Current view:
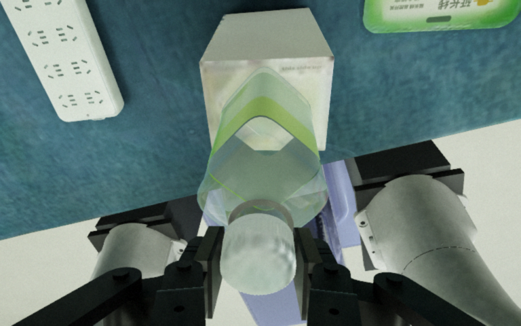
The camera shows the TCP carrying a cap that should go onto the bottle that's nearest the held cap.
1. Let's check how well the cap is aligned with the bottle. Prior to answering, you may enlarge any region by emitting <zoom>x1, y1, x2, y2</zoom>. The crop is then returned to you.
<zoom>190, 170, 310, 290</zoom>
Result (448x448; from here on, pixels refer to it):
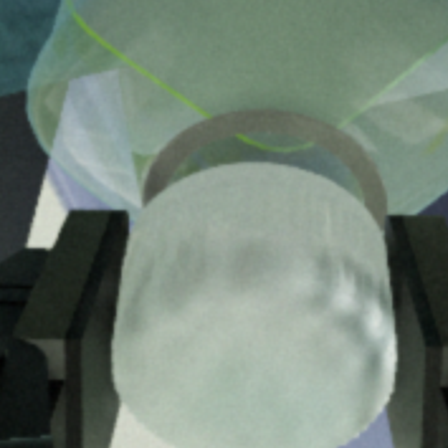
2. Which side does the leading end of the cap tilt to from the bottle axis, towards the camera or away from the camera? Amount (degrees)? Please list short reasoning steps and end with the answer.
If it were straight, the cap would be seen about 46° from end-on
It's seen about 43° from end-on
Its rear end leans 46 - 43 = 3° towards the camera, so its leading end points away from the camera
So: Away, 3°
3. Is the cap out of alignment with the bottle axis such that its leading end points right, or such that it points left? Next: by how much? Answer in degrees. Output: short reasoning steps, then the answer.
Leading end at (256, 264)
10 mm back along its center line: (254, 325)
If it were straight, that would be at (252, 328)
The difference has a component of 1.5 px right
At about 8.69 px/mm, that's 1.5 / 8.69 = 0.2 mm
Its rear end leans asin(0.2 / 10) = 1° that way, so its leading end points left
So: Left, 1°
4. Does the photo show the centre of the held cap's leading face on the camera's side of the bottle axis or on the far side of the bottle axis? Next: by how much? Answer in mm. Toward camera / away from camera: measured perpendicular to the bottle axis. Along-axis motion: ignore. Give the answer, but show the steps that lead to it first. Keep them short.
Leading end at (256, 264), bottle at (264, 210)
Gap along the axis ≈ 11.3 mm
Pushed straight on, it lands at (259, 200)
Its miss has a component of 10.1 px towards the camera
Scale that way ≈ 5.69 px/mm
Offset = 10.1 / 5.69 = 1.8 mm
So: Camera's side, 1.8 mm
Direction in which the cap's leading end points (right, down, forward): [0.01, -0.50, 0.86]
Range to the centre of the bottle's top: 16.9 cm
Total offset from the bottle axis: 1.9 mm
